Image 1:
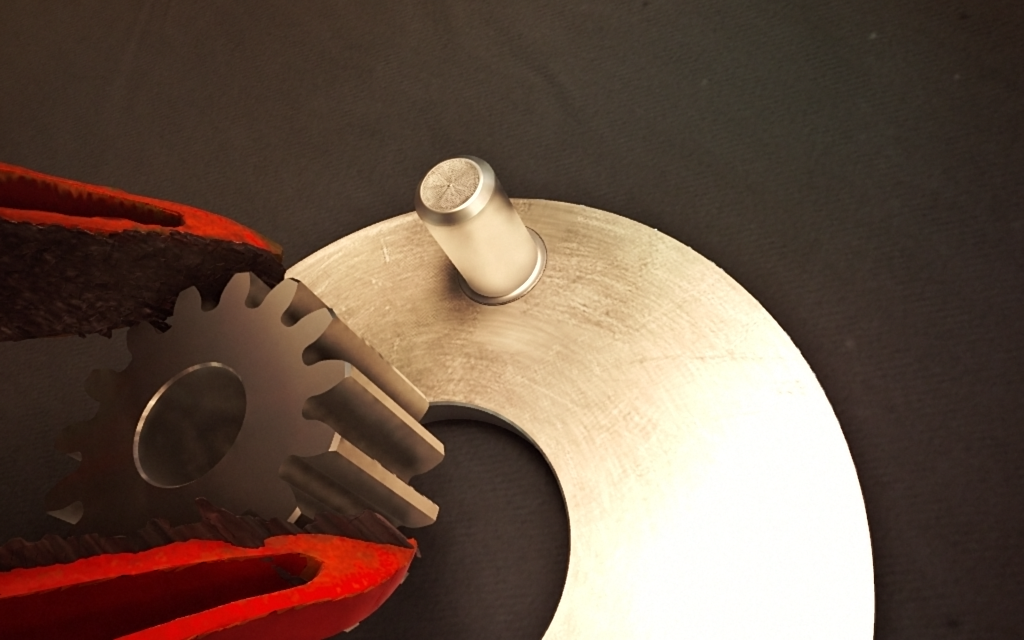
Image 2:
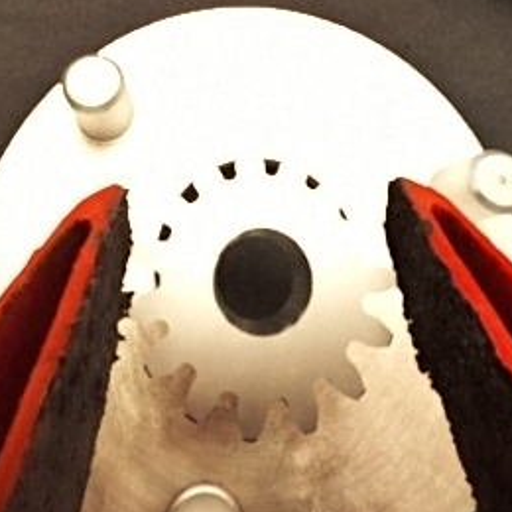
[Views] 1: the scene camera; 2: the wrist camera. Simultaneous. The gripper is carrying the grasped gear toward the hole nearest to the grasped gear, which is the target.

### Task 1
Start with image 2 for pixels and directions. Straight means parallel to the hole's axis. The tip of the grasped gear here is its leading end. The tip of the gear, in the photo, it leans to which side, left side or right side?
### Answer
right
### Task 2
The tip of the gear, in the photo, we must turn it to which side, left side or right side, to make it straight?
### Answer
left
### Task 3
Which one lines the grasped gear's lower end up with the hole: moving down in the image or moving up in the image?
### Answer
up
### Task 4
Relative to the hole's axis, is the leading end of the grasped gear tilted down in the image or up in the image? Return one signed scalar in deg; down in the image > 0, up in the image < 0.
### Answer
-1
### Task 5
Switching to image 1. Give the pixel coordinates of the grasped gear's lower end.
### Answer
[308, 494]
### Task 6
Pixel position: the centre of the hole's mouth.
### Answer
[418, 547]
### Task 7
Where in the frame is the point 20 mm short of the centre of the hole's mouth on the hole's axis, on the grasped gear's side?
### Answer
[362, 515]
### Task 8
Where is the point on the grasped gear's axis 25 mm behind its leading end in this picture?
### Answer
[191, 424]
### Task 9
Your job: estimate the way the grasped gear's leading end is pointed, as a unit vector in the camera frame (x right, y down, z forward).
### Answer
[0.36, 0.49, 0.79]
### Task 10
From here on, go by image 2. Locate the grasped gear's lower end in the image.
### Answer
[254, 277]
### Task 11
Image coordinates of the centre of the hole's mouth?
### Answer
[258, 260]
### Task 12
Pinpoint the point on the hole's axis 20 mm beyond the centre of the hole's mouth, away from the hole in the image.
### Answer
[270, 257]
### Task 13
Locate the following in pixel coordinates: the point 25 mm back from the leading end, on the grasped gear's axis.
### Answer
[262, 279]
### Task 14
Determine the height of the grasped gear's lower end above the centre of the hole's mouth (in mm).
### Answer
26 mm
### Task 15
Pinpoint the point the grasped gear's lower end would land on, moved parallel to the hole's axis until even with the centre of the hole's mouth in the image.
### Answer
[242, 277]
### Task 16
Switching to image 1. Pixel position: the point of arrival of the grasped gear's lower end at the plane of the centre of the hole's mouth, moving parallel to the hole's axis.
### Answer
[390, 539]
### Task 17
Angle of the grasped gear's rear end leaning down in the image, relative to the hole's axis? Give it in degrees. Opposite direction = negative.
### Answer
-1
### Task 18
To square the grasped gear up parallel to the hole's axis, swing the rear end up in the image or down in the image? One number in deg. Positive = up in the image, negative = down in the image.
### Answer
-1
